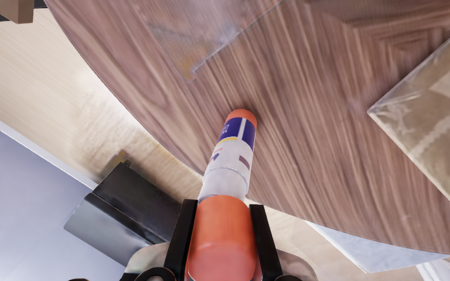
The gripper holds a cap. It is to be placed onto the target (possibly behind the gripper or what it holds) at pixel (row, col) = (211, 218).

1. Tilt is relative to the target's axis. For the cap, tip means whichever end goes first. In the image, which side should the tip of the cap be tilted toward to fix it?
Right
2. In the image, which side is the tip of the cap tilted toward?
Left
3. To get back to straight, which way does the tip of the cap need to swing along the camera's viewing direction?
Toward the camera
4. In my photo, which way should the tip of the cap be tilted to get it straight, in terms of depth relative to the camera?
Toward the camera
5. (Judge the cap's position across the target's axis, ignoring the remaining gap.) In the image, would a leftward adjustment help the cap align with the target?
Yes
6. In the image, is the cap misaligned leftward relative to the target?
No
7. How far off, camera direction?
2.8 mm too close to the camera.
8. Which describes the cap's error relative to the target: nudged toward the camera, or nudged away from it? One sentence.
It's nudged toward the camera.
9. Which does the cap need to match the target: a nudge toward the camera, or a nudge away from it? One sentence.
It needs a nudge away from the camera.
